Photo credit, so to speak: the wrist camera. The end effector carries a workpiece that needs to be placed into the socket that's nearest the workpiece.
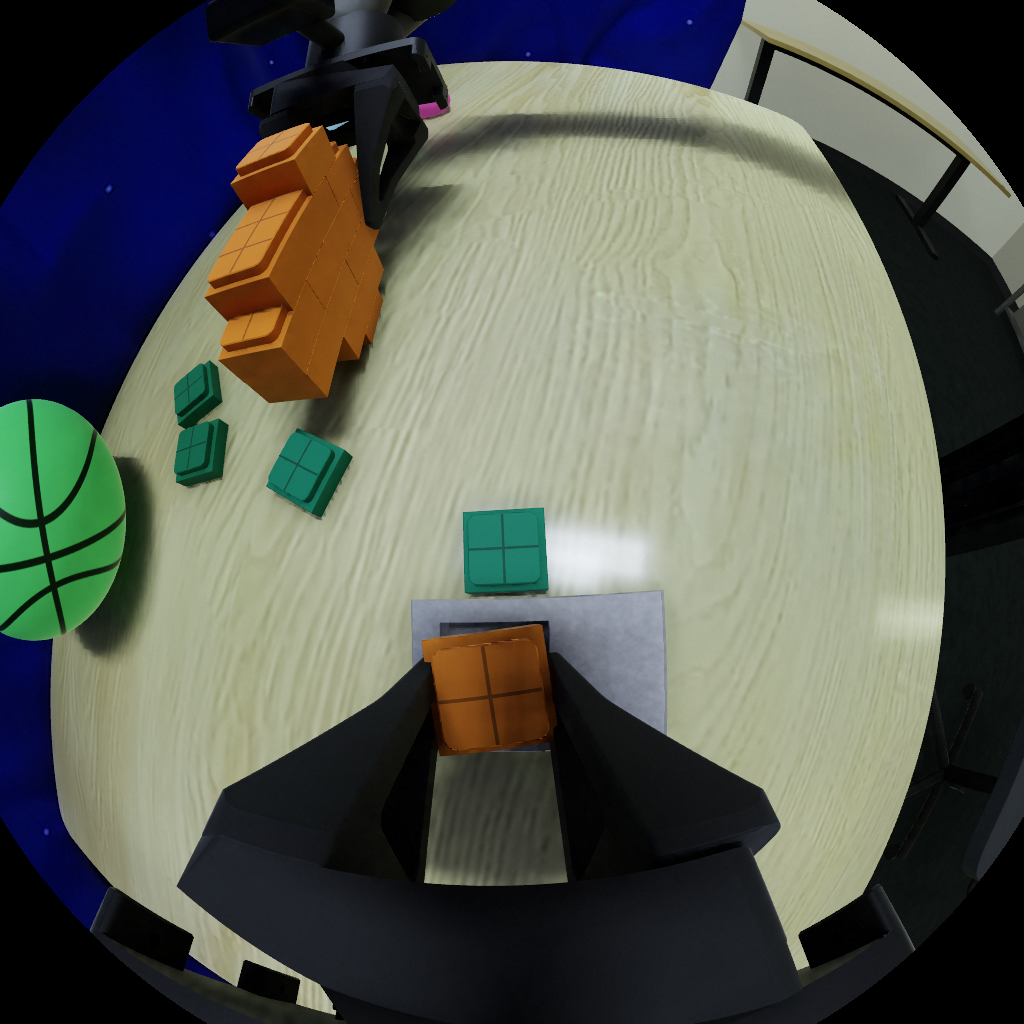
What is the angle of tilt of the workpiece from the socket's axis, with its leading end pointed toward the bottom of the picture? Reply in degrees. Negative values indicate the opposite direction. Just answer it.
+2
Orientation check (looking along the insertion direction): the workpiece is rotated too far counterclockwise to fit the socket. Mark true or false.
True
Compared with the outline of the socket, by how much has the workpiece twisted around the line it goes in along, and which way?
Anticlockwise, 7°.
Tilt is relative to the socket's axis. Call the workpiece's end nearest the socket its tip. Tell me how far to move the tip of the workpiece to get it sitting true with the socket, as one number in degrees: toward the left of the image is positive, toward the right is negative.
-6°
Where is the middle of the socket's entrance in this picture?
(495, 676)
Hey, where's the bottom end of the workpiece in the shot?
(491, 682)
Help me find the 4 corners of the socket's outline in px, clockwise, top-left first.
(439, 622), (549, 620), (552, 728), (443, 727)
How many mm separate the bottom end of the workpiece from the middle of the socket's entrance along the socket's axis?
Can't tell exactly when looking along the axis: roughly 0 to 13 mm. A look from the side would settle it.
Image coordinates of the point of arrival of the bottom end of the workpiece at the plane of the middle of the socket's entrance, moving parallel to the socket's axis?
(493, 678)
